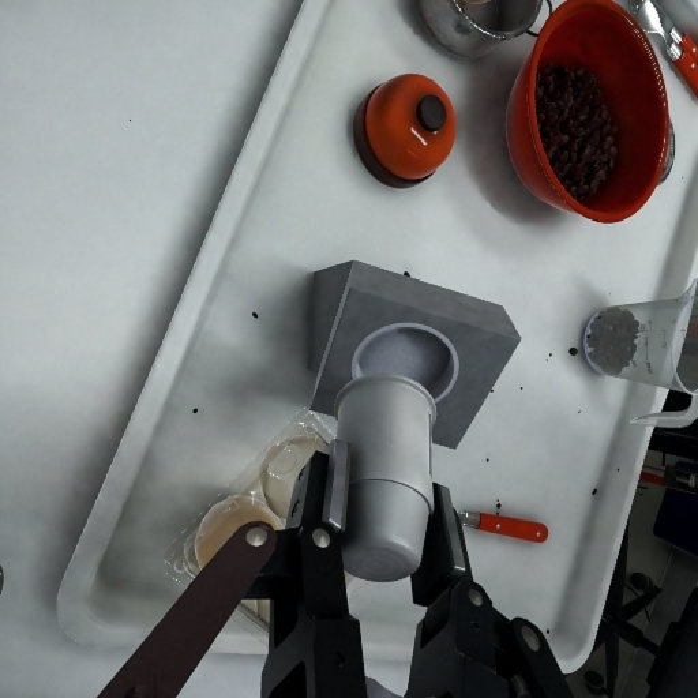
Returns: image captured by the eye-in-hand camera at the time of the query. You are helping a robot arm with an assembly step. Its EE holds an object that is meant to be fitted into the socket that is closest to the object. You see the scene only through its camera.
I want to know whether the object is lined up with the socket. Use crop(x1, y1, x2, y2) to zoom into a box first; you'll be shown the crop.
crop(140, 290, 510, 660)
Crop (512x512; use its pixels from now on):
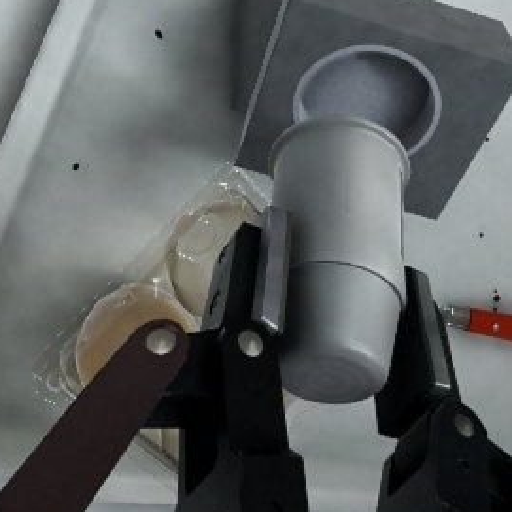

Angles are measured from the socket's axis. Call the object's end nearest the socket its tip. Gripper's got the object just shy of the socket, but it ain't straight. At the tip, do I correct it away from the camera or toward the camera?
Away

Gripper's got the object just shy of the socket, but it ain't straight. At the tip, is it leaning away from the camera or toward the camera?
Toward
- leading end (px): x=338, y=166
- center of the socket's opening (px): x=366, y=110
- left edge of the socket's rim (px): x=299, y=113
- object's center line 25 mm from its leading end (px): x=335, y=226
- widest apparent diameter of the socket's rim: 136 px
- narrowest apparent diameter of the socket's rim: 112 px
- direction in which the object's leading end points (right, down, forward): [0.11, -0.59, 0.80]
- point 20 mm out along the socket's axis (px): x=369, y=142
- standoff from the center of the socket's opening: 3.27 cm
